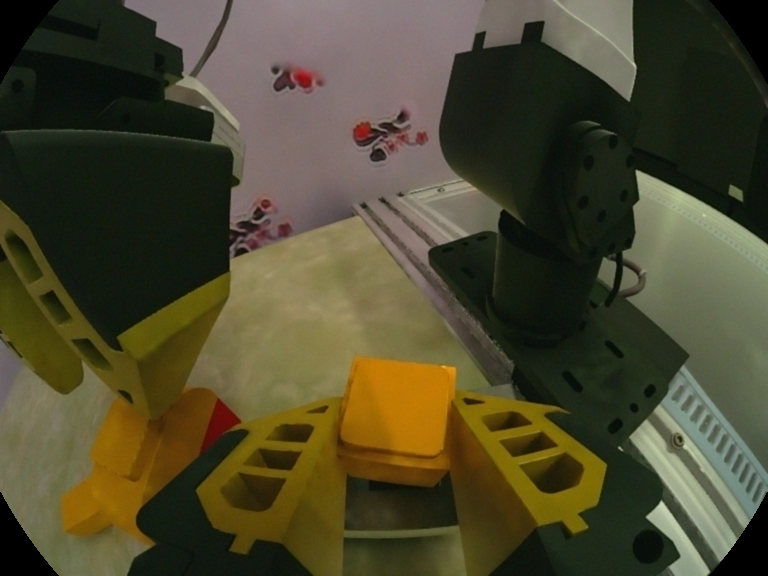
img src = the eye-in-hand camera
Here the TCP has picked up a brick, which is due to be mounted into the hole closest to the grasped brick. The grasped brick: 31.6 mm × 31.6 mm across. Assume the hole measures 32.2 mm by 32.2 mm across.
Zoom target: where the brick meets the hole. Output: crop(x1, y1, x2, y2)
crop(330, 340, 500, 510)
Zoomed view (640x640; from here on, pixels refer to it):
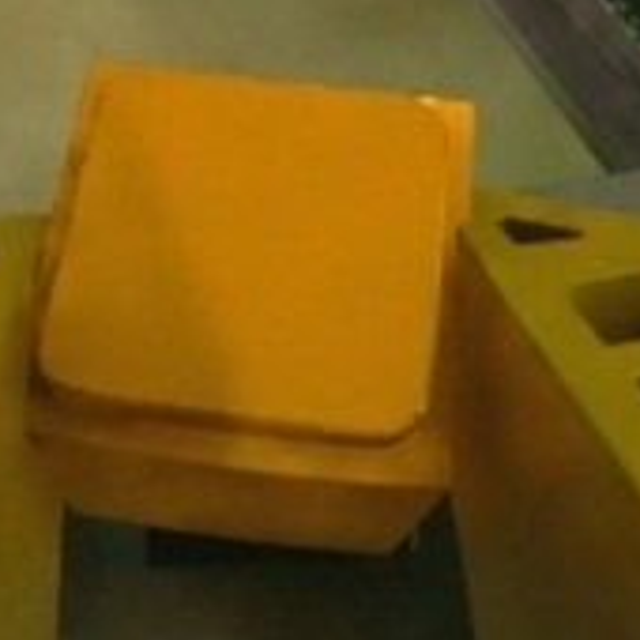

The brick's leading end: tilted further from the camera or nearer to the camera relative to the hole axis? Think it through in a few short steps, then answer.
If it were straight, the brick would be seen about 22° from end-on
It's seen about 15° from end-on
Its back end leans 22 - 15 = 7° nearer to the camera, so its leading end points further from the camera
So: further

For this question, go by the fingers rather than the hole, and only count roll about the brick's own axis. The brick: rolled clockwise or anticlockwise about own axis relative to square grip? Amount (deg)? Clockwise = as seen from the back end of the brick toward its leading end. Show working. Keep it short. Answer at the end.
Across its leading end, its midline runs from [104, 371] to [406, 409]
Square in the fingers, that would run from [101, 398] to [405, 381]
So it's rolled about 11° clockwise
So: 11° clockwise

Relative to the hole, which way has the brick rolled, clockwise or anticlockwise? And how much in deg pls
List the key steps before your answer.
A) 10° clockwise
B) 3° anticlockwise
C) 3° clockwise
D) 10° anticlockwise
Across its leading end, its midline runs from [104, 371] to [406, 409]
Matched to the hole, that would run from [101, 396] to [406, 384]
So it's rolled about 10° clockwise
So: A

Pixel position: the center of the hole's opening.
[252, 422]

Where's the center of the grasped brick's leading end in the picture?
[254, 393]

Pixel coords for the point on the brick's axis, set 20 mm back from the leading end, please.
[253, 337]

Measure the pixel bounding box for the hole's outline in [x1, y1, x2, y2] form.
[98, 278, 418, 567]

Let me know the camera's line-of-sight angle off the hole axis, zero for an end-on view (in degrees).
21

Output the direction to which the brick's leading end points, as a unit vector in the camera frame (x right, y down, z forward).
[0.04, 0.71, 0.71]

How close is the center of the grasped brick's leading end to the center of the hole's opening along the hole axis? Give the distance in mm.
4.7 mm

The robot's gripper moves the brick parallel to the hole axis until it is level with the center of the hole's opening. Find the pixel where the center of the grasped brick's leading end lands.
[258, 408]
